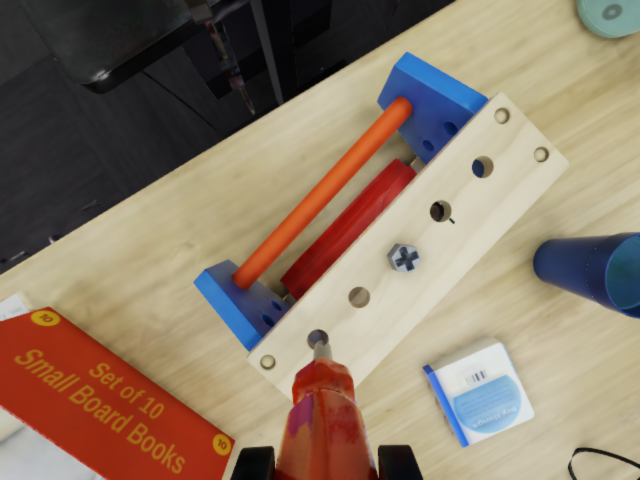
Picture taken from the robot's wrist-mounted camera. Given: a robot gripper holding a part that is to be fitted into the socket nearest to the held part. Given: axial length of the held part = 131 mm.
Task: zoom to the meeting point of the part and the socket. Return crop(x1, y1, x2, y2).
crop(280, 270, 380, 370)
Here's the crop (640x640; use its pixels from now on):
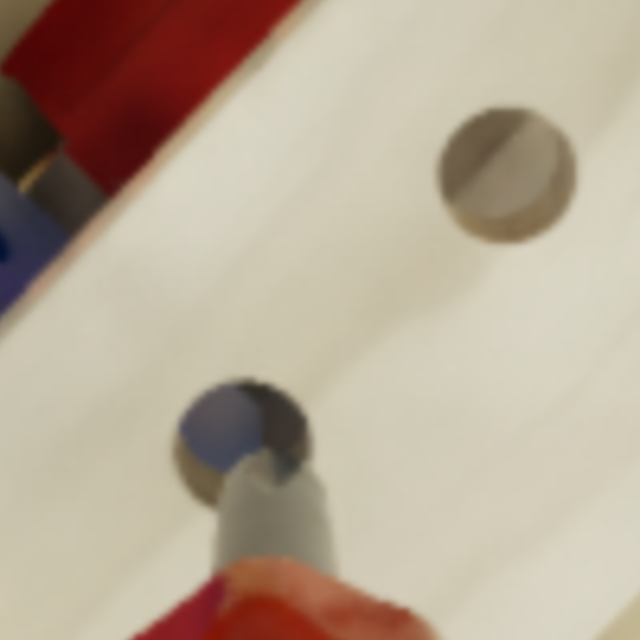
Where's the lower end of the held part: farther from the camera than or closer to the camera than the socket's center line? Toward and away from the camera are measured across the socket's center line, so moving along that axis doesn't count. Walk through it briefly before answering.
Leading end at [272, 469], socket at [243, 448]
Gap along the axis ≈ 17.6 mm
Pushed straight in, it lands at [265, 392]
Its miss has a component of 54.4 px closer to the camera
Scale that way ≈ 9.14 px/mm
Offset = 54.4 / 9.14 = 6.0 mm
Answer: closer
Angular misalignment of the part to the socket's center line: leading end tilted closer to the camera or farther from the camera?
farther
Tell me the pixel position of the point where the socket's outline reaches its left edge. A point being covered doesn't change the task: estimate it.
[174, 453]
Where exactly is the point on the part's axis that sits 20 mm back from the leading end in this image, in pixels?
[274, 552]
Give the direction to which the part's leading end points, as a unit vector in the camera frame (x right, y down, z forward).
[0.00, 0.06, 1.00]
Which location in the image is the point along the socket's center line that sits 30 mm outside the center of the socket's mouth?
[251, 603]
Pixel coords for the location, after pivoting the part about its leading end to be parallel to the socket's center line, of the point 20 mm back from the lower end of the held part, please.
[281, 581]
